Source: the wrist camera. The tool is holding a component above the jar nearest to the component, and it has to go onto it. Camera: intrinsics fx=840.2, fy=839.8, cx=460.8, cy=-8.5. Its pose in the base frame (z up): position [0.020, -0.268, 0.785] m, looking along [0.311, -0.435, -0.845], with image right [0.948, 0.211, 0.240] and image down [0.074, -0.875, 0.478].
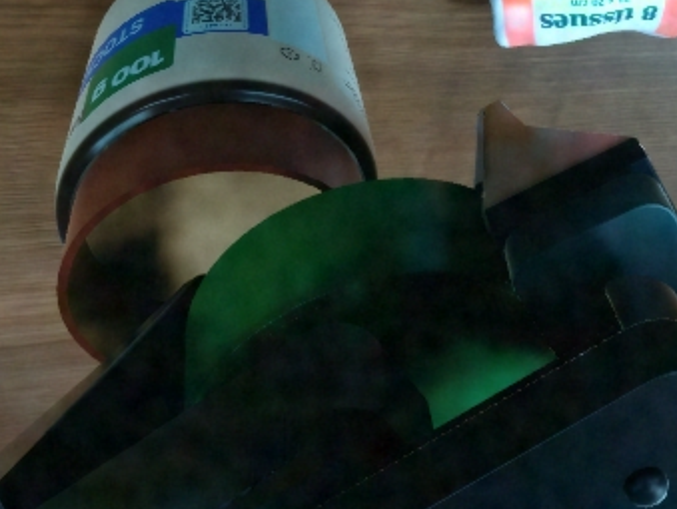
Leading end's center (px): [374, 317]
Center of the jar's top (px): [225, 284]
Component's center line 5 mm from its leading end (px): [379, 339]
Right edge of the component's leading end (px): [545, 285]
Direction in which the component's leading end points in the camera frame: [-0.24, -0.48, 0.84]
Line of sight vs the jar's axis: 47°
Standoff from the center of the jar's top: 12.9 mm
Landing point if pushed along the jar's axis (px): [364, 265]
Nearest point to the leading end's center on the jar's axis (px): [225, 340]

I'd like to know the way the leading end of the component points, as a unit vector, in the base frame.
[0.00, 0.00, -1.00]

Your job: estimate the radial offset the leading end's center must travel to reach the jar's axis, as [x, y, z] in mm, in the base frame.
[-26.5, -4.1, 0.0]

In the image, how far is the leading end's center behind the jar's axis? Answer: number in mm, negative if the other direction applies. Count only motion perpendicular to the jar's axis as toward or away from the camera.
1.0

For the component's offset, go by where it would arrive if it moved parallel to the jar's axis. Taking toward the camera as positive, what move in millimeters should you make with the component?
1.0 mm

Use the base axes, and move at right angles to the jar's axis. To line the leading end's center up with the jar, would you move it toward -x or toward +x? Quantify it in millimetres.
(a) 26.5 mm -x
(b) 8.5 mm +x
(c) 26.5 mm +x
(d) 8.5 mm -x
a
